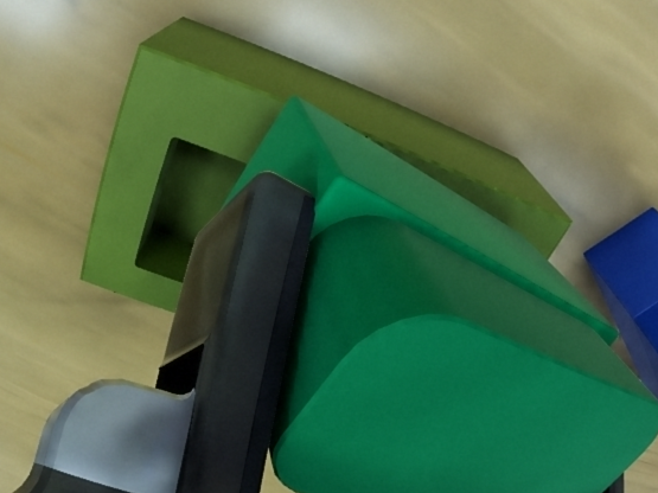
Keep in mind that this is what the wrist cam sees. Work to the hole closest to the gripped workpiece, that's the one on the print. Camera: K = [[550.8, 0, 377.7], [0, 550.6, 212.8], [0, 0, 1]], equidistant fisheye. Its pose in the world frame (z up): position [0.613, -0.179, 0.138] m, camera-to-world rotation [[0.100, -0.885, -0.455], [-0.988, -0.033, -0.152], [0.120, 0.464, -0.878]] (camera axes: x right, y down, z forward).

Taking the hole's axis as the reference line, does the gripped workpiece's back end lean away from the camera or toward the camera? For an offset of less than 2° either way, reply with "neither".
neither

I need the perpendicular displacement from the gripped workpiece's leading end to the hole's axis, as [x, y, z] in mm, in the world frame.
[-10.6, 18.5, 0.0]

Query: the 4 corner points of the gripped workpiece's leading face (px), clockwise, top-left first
(292, 93), (524, 236), (444, 336), (206, 232)

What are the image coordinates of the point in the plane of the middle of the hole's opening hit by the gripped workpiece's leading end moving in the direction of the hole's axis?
(375, 215)

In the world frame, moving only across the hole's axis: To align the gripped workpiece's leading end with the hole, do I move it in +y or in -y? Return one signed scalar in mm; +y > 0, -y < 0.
18.5

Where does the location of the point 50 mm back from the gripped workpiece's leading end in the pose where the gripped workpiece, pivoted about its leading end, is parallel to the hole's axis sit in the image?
(428, 423)

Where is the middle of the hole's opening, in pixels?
(289, 254)

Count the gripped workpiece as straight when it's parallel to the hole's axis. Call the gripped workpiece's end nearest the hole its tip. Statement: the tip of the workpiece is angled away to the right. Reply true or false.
false

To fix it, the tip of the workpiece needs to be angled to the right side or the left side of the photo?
It needs to be angled to the right side.

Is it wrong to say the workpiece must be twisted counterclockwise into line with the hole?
No

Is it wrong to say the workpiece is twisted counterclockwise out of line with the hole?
Yes

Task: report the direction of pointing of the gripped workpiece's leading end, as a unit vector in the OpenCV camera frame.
[-0.28, -0.44, 0.85]

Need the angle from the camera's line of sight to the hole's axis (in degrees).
32°

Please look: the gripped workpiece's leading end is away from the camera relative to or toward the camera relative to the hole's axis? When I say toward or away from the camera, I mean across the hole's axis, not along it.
toward

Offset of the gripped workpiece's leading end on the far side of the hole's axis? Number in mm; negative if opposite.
-7.8

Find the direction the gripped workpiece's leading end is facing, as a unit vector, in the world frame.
[-0.03, 0.16, -0.99]

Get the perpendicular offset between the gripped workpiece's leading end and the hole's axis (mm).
21.3 mm
